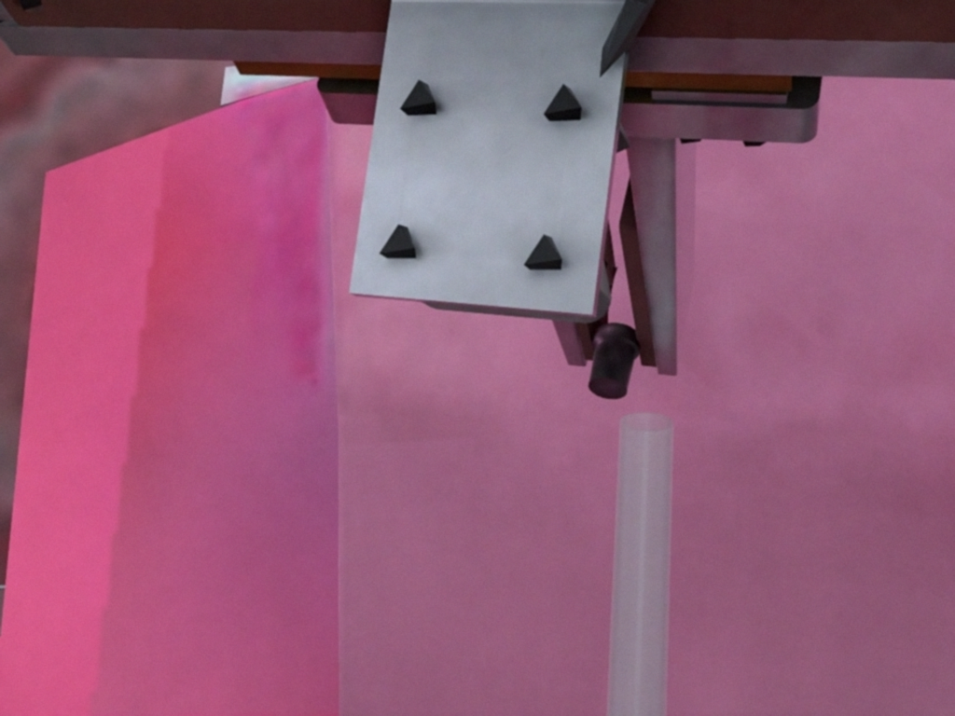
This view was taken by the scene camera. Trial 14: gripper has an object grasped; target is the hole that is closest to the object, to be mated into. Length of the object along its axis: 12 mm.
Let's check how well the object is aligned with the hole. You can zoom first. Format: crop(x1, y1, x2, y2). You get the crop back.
crop(480, 240, 700, 460)
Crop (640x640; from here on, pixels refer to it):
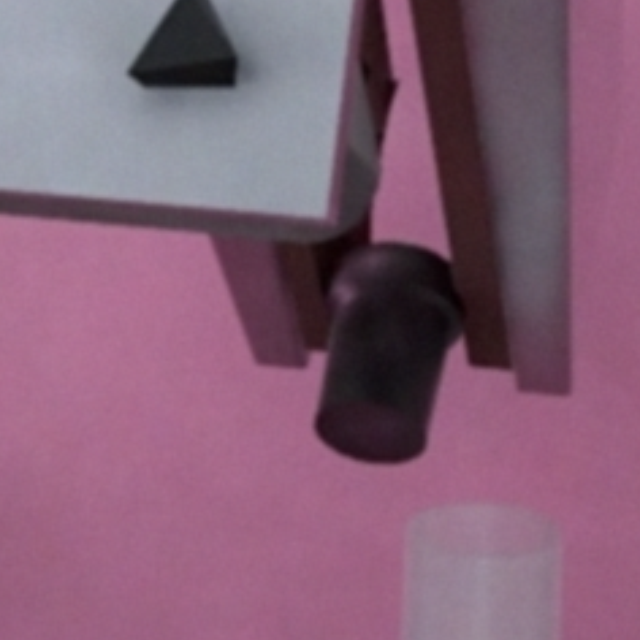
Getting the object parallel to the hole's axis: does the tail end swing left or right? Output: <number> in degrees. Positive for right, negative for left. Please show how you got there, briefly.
Leading end at (370, 433)
10 mm back along its center line: (398, 298)
If it were straight, that would be at (377, 283)
The difference has a component of 20.6 px right
At about 16.29 px/mm, that's 20.6 / 16.29 = 1.3 mm
Its tail end leans asin(1.3 / 10) = 7° that way, so its leading end points left
=> -7
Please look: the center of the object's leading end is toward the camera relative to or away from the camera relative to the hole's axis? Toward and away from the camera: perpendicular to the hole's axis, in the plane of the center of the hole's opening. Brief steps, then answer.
Leading end at (370, 433), hole at (483, 532)
Gap along the axis ≈ 3.5 mm
Pushed straight in, it lands at (367, 486)
Its miss has a component of 39.7 px toward the camera
Scale that way ≈ 5.87 px/mm
Offset = 39.7 / 5.87 = 6.8 mm
=> toward
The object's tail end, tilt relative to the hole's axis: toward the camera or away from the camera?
away
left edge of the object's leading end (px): (312, 424)
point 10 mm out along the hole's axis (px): (488, 382)
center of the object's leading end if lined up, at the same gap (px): (485, 479)
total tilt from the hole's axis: 12°
